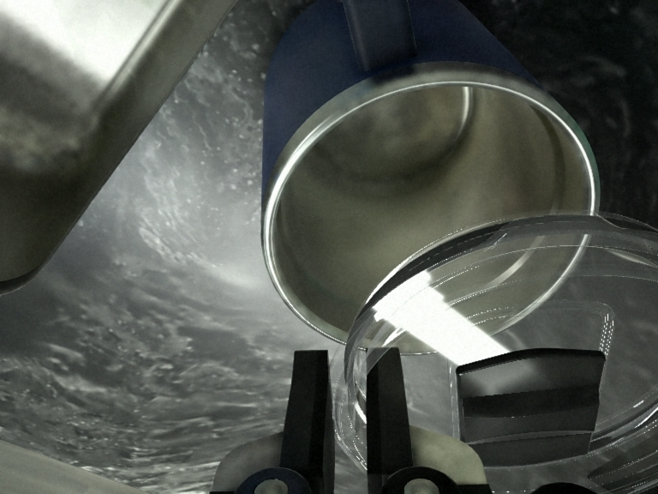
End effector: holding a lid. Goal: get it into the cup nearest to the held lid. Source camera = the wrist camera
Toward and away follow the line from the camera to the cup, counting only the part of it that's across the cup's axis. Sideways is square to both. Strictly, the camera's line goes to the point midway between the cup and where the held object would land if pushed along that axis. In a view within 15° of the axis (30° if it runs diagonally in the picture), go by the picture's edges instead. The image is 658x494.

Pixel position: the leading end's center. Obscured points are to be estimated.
(520, 348)
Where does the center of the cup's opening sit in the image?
(431, 239)
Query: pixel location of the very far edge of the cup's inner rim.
(475, 338)
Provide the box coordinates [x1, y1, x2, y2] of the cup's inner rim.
[272, 87, 588, 350]
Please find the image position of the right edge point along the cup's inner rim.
(588, 175)
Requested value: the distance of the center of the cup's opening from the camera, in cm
15.9 cm
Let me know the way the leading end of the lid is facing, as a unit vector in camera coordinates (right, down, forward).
[0.00, -0.63, 0.77]
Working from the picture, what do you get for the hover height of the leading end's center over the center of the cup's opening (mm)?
32 mm
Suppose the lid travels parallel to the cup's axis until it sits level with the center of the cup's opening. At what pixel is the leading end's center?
(481, 263)
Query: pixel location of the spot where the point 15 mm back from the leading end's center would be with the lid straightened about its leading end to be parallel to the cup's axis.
(544, 400)
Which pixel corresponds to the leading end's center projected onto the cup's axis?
(462, 323)
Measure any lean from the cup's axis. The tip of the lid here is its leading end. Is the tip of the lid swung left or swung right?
It's swung right.
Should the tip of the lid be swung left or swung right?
It should be swung left.
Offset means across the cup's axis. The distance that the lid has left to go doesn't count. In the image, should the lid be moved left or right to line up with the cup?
Left
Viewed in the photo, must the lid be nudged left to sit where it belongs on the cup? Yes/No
Yes
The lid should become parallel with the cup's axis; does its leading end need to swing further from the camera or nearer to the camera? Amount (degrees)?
Further, 1°
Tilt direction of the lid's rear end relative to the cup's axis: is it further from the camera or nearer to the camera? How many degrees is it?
Further, 1°
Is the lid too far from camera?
Yes
